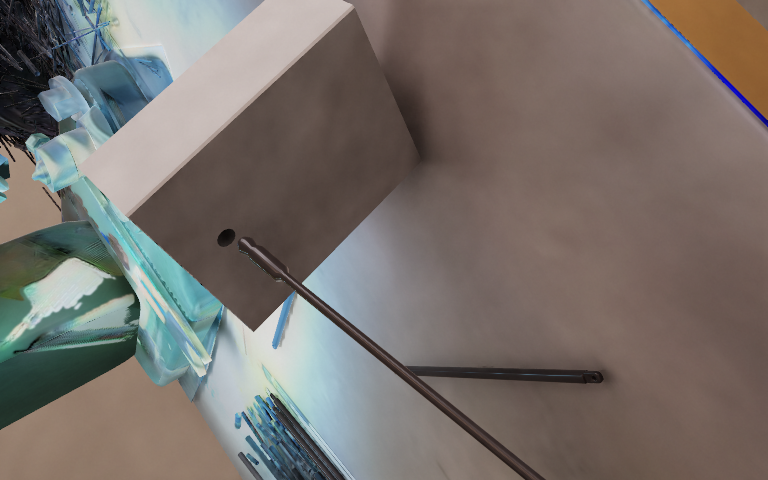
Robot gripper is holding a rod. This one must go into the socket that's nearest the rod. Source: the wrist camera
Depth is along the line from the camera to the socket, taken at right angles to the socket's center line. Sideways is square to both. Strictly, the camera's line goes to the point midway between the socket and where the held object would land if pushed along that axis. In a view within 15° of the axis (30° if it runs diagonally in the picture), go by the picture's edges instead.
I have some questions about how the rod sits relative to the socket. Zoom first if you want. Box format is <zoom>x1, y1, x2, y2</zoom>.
<zoom>180, 140, 370, 330</zoom>
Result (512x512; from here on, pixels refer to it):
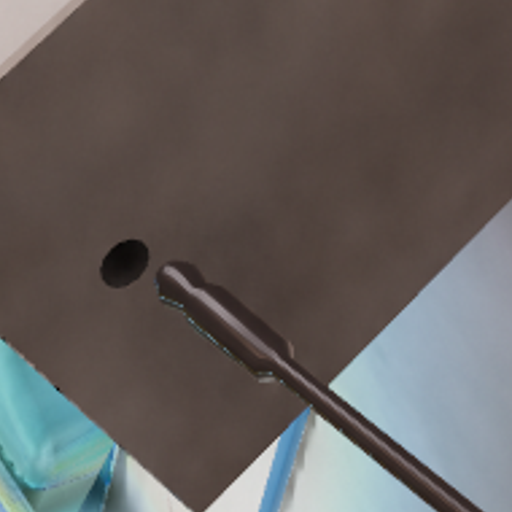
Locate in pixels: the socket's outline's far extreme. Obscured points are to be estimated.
(140, 276)
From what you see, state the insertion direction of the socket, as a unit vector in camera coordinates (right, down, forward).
[-0.66, -0.47, 0.58]
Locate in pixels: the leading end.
(166, 274)
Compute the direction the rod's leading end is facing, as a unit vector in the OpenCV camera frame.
[-0.69, -0.47, 0.55]
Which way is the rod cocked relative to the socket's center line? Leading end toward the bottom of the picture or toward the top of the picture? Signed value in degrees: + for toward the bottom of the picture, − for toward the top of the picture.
1.6
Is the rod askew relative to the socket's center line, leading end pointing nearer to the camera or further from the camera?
nearer
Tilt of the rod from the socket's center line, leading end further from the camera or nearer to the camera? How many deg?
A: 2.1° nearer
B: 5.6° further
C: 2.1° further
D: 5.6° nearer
A
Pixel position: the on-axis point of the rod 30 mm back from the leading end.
(424, 483)
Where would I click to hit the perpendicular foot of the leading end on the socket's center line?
(208, 337)
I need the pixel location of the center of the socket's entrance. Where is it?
(125, 263)
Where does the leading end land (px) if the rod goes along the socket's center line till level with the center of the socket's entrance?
(82, 200)
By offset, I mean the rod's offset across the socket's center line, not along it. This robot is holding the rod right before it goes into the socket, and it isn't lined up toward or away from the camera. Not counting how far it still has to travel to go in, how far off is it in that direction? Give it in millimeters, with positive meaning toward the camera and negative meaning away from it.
+8.2 mm
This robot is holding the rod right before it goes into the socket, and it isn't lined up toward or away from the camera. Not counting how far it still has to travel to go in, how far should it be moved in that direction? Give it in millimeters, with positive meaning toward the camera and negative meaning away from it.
-8.2 mm
